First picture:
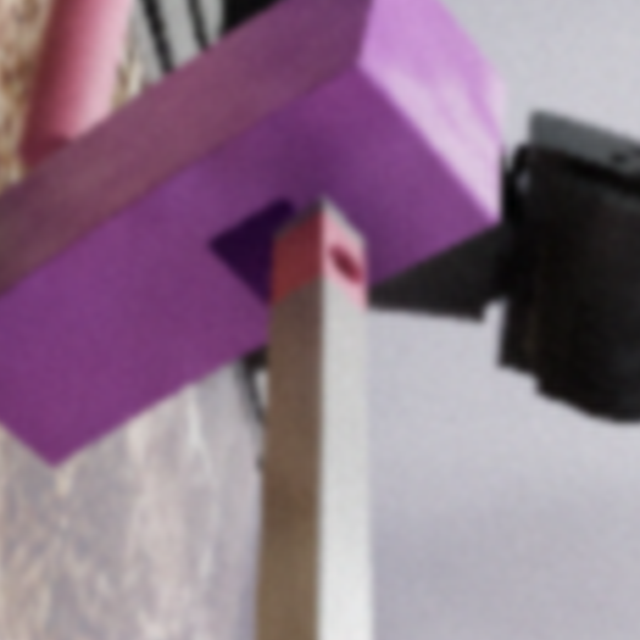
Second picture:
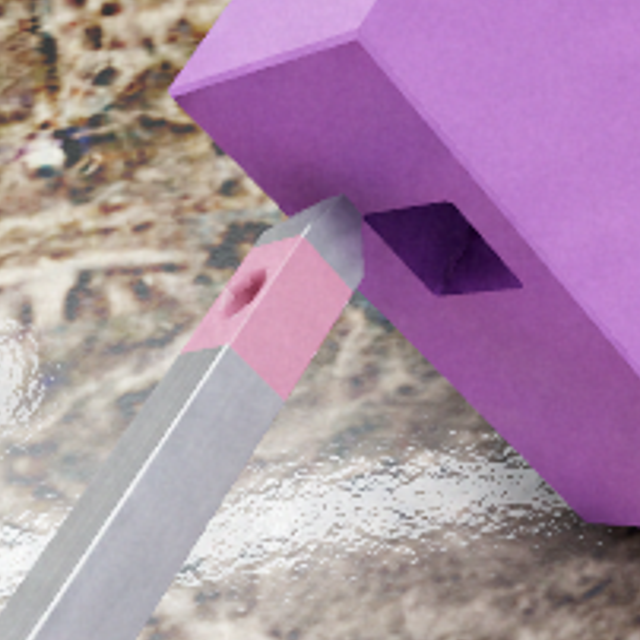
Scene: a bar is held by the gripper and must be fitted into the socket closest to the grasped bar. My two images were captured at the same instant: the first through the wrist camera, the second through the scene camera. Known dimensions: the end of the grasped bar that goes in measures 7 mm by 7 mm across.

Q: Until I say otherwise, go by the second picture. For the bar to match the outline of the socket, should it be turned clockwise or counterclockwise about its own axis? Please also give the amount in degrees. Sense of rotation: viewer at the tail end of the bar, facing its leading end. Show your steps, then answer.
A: Across its leading end, its midline runs from [331, 190] to [358, 221]
Matched to the socket, that would run from [332, 190] to [357, 221]
So it's rolled about 2° counterclockwise
Final answer: Clockwise, 2°
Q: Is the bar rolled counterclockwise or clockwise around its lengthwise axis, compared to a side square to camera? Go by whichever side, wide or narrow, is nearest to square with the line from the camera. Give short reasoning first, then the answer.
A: Across its leading end, its midline runs from [331, 190] to [358, 221]
Square to the camera, that would run from [327, 193] to [362, 218]
So it's rolled about 26° clockwise
Final answer: Clockwise
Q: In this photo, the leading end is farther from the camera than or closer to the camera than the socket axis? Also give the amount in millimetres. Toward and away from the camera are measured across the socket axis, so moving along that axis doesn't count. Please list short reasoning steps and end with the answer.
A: The second picture: leading end at [345, 206], socket at [442, 251]
The first picture: leading end at [319, 209], socket at [275, 253]
Let g be the gap along the axis, d the offset away from the second picture's camera, and s the offset to the right in the second picture
s ≈ -9.4 mm
In the second picture it looks 0.6 mm out along the axis: 0.86 g + 0.5 d + 0.02 s = 0.6
In the first picture it looks 3.6 mm across the axis (right is positive): -0.99 d - 0.15 s = 3.6
Solving: g = 2.2 mm, d = -2.2 mm
Final answer: Closer, 2.2 mm
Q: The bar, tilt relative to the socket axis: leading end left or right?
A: Right
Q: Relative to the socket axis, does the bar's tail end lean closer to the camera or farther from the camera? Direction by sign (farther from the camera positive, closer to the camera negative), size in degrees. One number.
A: -5
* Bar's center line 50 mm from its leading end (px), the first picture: [314, 509]
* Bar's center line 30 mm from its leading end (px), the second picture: [166, 477]
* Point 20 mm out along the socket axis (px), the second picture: [343, 433]
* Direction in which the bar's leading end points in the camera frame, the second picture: [0.42, -0.76, 0.50]
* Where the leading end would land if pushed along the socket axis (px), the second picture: [356, 187]
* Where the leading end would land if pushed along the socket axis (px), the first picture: [321, 198]
